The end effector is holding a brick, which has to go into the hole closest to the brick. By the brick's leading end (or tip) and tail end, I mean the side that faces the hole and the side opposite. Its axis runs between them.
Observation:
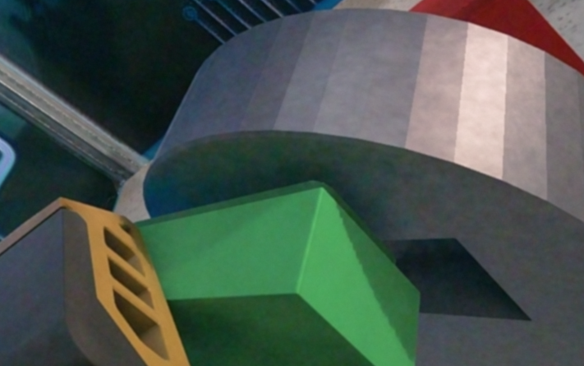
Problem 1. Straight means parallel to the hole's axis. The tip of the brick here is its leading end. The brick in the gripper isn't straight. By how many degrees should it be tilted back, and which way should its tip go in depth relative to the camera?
6.3°, tip toward the camera
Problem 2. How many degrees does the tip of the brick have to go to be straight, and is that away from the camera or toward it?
6.3°, toward the camera
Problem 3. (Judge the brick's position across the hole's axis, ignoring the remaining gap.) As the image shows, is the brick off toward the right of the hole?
No
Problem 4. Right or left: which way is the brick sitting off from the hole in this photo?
left
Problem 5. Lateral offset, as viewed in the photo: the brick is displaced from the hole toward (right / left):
Left
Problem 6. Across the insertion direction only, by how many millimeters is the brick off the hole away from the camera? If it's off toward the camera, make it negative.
-16 mm
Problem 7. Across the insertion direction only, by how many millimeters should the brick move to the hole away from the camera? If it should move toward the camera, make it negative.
+16 mm
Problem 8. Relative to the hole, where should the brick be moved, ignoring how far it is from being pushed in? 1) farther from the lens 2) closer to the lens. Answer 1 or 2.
1
